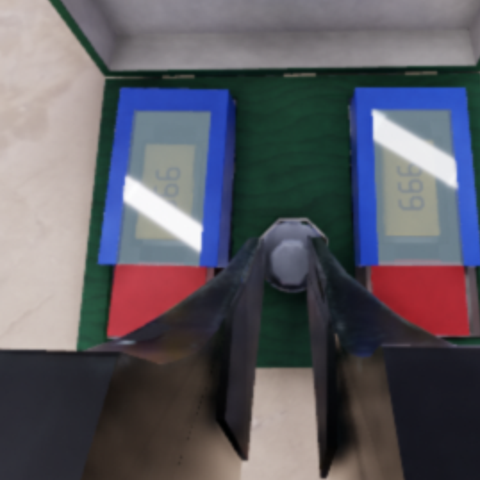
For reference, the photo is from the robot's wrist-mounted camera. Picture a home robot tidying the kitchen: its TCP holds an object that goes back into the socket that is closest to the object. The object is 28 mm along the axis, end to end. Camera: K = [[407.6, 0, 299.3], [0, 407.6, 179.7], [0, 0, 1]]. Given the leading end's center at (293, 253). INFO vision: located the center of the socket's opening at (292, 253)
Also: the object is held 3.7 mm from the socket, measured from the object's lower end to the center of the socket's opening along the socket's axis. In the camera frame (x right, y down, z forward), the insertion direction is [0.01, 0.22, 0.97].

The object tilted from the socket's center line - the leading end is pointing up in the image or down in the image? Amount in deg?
up, 10°

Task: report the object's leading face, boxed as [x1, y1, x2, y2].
[261, 220, 325, 285]

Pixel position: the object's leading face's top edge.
(293, 220)

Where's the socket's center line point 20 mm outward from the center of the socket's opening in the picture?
(291, 250)

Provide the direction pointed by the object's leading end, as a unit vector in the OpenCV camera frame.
[0.01, 0.05, 1.00]

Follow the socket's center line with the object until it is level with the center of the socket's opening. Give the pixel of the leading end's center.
(293, 253)
